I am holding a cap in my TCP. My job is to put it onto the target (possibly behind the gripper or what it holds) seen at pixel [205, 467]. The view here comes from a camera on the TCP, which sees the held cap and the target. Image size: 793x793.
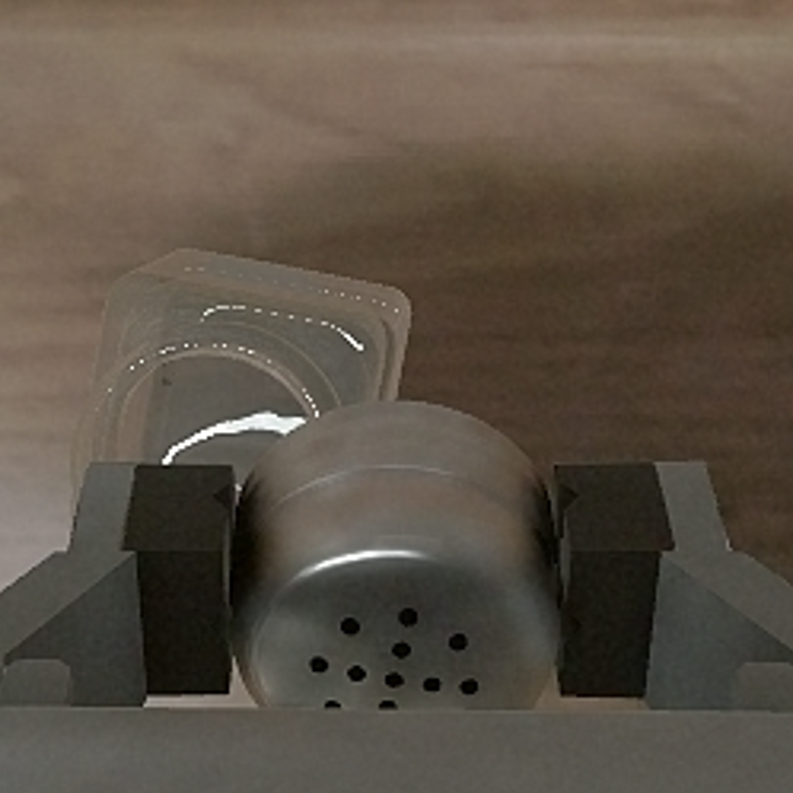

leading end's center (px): (393, 535)
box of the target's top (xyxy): [69, 328, 342, 602]
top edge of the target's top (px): (205, 328)
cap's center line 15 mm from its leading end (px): (393, 628)
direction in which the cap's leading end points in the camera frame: [0.06, -0.55, 0.83]
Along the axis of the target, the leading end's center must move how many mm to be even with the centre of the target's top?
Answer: Can't tell exactly from nearly end-on: roughly 5 to 26 mm. A side view would help.
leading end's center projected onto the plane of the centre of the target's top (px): (394, 515)
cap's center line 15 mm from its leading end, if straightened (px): (391, 562)
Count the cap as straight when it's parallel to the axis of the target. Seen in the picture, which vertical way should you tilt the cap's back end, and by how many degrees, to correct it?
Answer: Up, 27°
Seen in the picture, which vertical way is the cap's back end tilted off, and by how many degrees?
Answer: Down, 27°
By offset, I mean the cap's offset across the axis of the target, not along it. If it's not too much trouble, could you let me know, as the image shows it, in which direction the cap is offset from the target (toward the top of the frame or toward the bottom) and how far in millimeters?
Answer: Toward the bottom of the frame, 5.1 mm
